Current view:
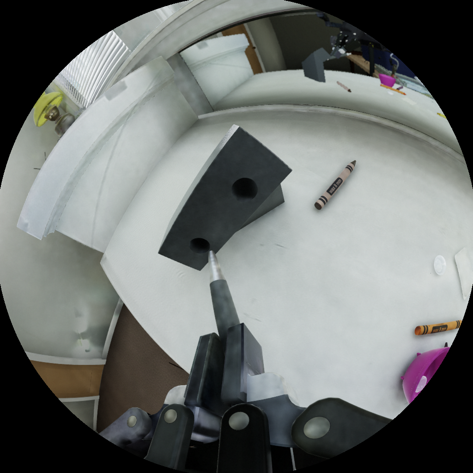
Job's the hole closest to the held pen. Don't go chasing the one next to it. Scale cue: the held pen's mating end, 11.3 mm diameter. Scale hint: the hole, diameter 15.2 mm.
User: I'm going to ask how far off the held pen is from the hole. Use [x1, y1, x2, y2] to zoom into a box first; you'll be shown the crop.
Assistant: [180, 220, 280, 320]
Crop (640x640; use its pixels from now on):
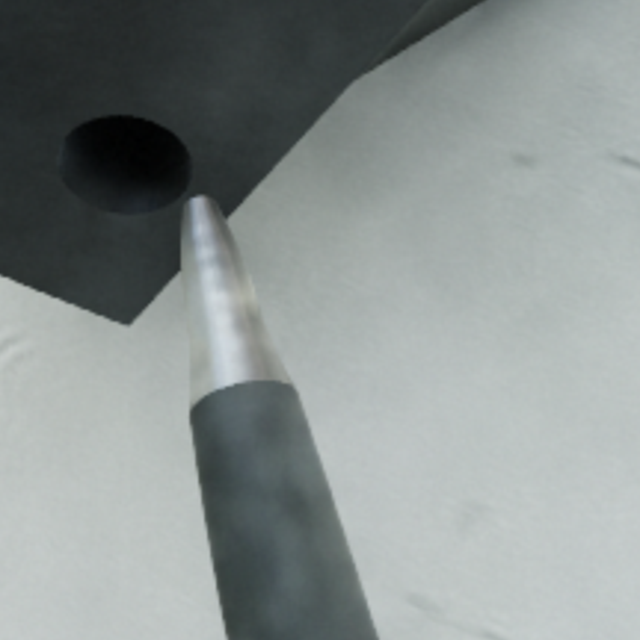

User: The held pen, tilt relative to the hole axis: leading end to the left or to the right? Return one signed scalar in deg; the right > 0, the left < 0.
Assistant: -11.3

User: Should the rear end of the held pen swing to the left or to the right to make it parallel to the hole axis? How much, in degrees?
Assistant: Left, 11.3°

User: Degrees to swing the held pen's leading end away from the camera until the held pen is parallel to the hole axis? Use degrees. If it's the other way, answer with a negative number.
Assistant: 5.4

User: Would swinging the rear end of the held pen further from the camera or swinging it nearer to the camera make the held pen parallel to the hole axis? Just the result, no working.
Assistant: Nearer

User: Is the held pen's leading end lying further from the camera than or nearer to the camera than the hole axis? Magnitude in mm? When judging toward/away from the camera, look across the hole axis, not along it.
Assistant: Nearer, 4.9 mm

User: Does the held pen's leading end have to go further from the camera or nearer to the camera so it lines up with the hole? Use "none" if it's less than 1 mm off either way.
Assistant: Further

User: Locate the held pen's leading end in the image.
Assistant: (199, 204)

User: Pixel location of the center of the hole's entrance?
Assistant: (124, 167)

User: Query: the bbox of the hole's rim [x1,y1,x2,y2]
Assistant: [57, 115, 192, 214]

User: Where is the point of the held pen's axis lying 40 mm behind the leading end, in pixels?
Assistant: (285, 576)

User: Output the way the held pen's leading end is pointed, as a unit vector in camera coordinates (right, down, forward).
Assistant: [-0.26, -0.72, 0.65]

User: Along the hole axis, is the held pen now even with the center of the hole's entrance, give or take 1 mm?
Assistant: No

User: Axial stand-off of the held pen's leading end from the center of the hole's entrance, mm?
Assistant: 9.8 mm

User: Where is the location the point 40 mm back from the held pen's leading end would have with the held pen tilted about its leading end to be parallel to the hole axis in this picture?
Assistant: (192, 565)

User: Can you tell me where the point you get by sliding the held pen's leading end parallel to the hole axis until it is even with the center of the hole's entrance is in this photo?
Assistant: (202, 140)
